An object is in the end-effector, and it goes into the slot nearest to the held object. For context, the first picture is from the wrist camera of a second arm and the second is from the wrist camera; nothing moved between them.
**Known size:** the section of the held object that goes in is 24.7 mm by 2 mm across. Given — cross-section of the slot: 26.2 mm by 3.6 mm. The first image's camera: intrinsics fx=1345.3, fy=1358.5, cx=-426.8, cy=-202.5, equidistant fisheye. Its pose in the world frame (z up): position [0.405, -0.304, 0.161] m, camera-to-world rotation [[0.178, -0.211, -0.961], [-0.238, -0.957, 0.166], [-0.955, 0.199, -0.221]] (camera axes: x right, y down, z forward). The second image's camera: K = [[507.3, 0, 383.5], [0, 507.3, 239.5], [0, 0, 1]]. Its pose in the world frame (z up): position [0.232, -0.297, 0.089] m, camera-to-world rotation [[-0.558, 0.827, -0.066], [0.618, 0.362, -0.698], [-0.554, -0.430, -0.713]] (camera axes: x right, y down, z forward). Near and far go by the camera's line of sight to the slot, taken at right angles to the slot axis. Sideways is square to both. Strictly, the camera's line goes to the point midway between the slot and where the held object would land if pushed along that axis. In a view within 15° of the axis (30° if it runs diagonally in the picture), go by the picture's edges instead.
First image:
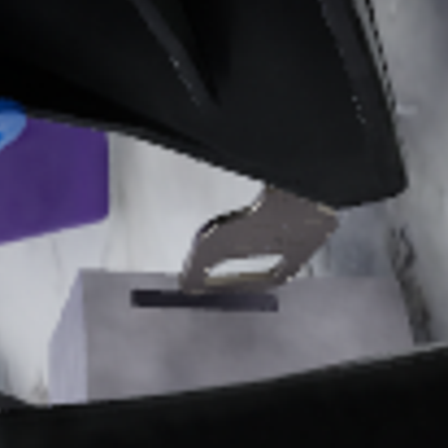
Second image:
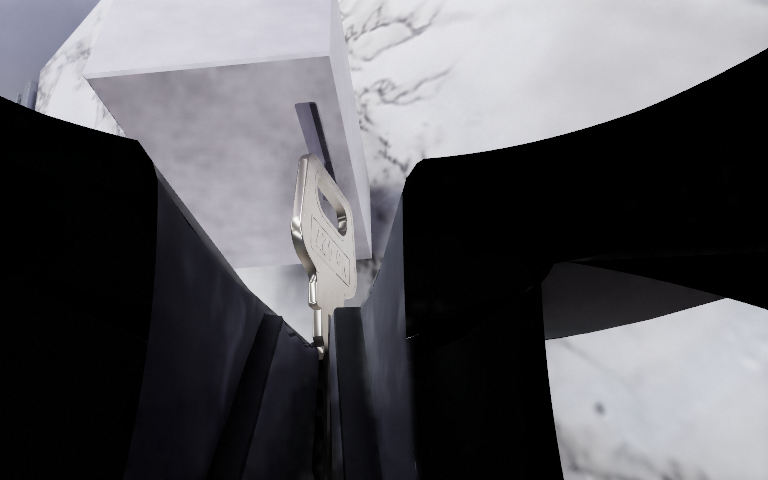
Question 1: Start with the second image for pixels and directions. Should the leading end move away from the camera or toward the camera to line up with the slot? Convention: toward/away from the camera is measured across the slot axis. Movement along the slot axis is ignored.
Toward
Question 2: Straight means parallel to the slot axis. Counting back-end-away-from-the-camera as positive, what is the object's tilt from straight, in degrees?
5.5 degrees
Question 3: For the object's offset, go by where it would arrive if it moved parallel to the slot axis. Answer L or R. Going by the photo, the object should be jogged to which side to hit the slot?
L
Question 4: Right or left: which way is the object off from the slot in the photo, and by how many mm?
Right, 1.7 mm
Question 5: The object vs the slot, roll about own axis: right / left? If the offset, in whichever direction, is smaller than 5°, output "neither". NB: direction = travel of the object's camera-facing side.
Left
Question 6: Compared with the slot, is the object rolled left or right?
Left
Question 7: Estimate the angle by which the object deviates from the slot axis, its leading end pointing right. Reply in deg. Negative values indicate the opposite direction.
-0.7
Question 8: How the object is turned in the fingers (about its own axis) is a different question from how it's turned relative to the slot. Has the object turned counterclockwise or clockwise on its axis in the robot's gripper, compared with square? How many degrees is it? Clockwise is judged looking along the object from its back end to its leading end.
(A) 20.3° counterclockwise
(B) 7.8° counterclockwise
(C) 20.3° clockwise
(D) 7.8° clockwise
A
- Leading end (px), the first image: (230, 287)
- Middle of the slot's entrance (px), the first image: (205, 300)
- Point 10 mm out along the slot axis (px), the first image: (223, 264)
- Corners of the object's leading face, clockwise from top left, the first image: (174, 287), (280, 278), (284, 287), (177, 297)
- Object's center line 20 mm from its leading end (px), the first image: (279, 213)
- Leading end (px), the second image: (328, 180)
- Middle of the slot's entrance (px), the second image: (320, 157)
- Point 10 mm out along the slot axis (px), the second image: (318, 201)
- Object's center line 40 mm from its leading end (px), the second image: (325, 403)
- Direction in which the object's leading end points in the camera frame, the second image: [-0.04, -0.89, 0.45]
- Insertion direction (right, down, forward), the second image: [-0.04, -0.84, 0.54]
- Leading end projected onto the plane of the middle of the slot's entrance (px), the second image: (329, 169)
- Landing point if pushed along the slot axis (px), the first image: (225, 296)
